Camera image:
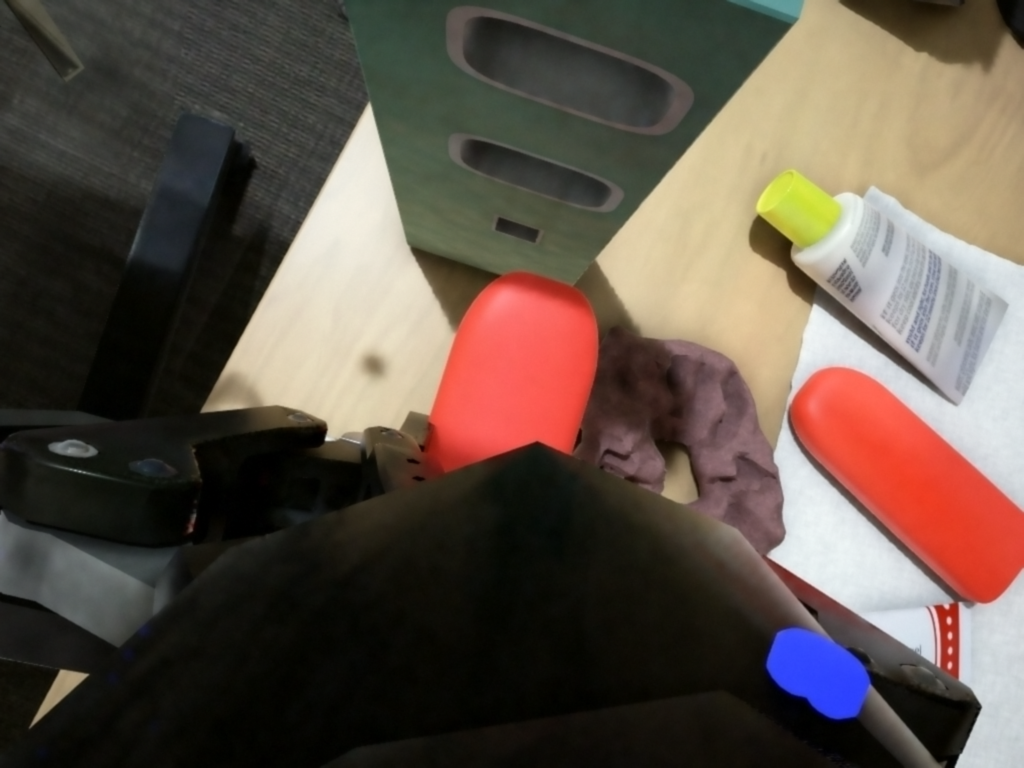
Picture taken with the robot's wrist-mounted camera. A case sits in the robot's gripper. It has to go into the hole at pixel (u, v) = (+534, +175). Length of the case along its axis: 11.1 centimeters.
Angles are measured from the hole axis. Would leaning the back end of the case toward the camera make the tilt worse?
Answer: No
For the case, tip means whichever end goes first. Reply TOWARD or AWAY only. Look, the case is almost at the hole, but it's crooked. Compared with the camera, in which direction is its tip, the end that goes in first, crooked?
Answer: TOWARD
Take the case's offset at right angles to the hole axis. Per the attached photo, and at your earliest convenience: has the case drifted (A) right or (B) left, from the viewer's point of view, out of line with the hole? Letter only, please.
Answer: A
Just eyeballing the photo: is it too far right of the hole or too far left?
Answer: It's too far right.
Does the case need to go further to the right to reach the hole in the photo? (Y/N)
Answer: N
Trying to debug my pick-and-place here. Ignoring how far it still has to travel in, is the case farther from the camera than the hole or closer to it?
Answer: Farther
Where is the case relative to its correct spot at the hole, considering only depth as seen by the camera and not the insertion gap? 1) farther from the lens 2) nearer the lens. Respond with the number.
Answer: 1
